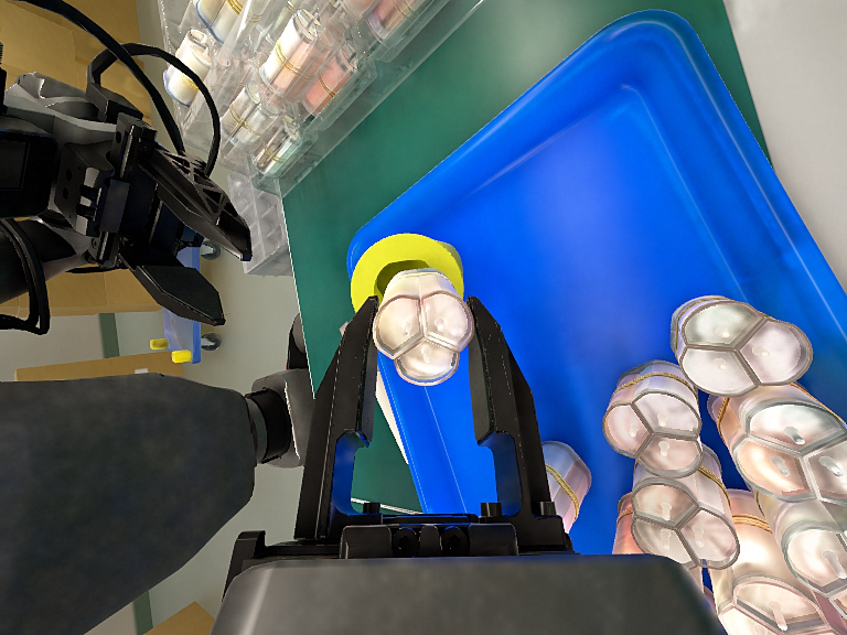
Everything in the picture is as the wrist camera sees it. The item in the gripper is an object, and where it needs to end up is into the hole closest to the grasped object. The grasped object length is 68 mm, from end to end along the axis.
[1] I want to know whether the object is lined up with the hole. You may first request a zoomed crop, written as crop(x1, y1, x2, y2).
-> crop(320, 220, 480, 380)
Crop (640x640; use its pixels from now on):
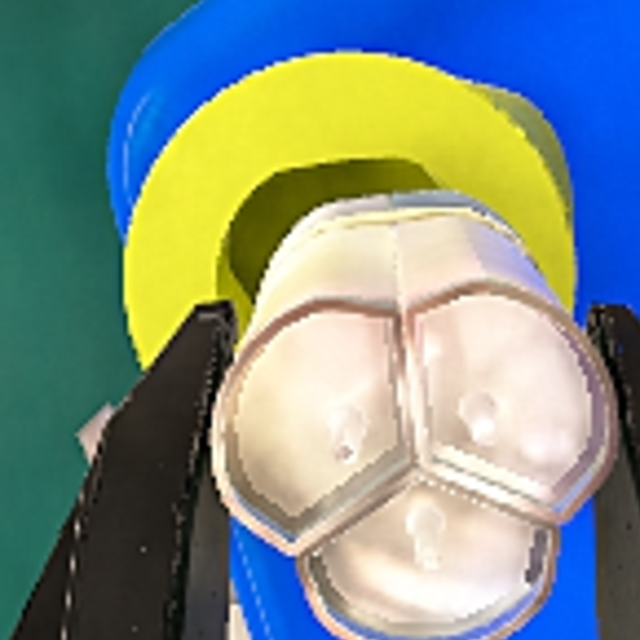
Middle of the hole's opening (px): [354, 286]

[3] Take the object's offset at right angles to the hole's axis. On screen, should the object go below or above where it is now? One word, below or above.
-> above

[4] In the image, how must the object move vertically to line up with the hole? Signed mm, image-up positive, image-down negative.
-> +3 mm
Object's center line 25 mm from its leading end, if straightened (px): [422, 369]
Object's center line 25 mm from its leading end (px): [407, 368]

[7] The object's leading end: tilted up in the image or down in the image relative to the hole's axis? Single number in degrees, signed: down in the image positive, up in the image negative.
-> 1
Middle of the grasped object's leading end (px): [403, 327]
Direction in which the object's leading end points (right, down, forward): [-0.03, -0.23, 0.97]

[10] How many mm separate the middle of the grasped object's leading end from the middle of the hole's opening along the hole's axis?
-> Unclear when looking along the axis: roughly 10 to 29 mm. A look from the side would settle it.
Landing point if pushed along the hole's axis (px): [392, 303]

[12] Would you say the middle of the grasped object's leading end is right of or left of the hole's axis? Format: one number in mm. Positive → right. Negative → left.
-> 6

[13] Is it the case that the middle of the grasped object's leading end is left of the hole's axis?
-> No

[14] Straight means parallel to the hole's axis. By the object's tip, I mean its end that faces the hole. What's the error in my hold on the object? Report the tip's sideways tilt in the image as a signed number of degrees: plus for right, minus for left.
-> 4°

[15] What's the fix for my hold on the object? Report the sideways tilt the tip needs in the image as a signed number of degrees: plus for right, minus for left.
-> -4°
